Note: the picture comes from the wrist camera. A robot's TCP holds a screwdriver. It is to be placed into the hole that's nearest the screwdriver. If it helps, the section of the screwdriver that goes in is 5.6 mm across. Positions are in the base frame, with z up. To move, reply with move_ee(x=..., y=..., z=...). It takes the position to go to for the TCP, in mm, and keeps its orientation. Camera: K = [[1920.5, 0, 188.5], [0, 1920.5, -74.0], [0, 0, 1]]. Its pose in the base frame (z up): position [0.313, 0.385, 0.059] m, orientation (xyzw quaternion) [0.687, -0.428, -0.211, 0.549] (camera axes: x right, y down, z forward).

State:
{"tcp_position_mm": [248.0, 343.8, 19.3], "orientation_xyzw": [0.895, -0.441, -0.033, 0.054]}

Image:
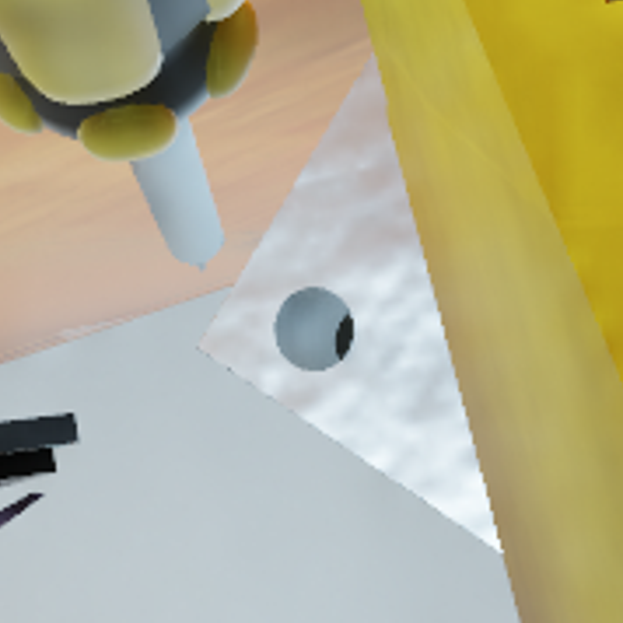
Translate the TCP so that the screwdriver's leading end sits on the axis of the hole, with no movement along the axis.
move_ee(x=250.6, y=341.7, z=25.5)
